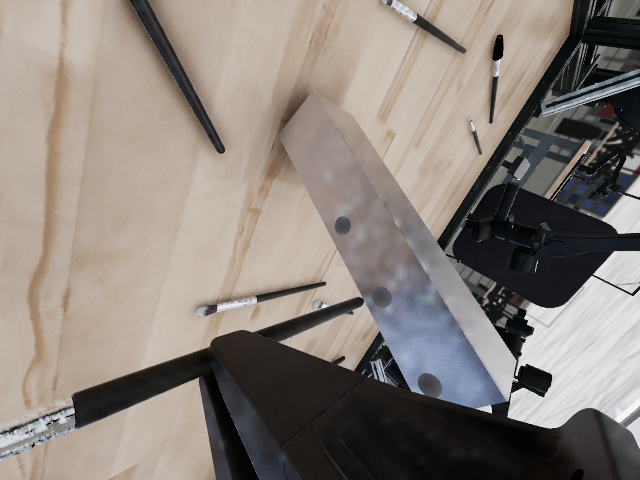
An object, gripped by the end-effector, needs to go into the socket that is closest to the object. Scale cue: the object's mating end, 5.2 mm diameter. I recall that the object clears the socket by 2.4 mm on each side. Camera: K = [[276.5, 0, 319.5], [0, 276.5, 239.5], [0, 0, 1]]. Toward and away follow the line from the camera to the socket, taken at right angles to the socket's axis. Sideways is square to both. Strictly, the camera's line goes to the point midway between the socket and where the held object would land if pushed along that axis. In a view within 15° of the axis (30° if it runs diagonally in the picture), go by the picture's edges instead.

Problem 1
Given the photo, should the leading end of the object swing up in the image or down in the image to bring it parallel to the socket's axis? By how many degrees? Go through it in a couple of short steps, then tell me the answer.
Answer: Leading end at (361, 300)
50 mm back along its center line: (287, 329)
If it were straight, that would be at (287, 326)
The difference has a component of 2.9 px down in the image
At about 3.04 px/mm, that's 2.9 / 3.04 = 1.0 mm
Its back end leans asin(1.0 / 50) = 1° that way, so its leading end points up in the image
Answer: Down, 1°
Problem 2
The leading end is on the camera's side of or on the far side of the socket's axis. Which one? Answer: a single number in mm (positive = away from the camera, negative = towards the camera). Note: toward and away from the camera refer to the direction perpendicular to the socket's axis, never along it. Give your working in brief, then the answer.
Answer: Leading end at (361, 300), socket at (381, 297)
Gap along the axis ≈ 3.0 mm
Pushed straight in, it lands at (364, 299)
Its miss has a component of 16.8 px away from the camera
Scale that way ≈ 1.81 px/mm
Offset = 16.8 / 1.81 = 9.3 mm
Answer: 9.3
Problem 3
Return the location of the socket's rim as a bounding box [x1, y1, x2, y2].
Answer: [372, 286, 391, 308]
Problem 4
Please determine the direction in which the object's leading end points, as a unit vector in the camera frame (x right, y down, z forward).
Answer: [0.62, -0.02, 0.78]
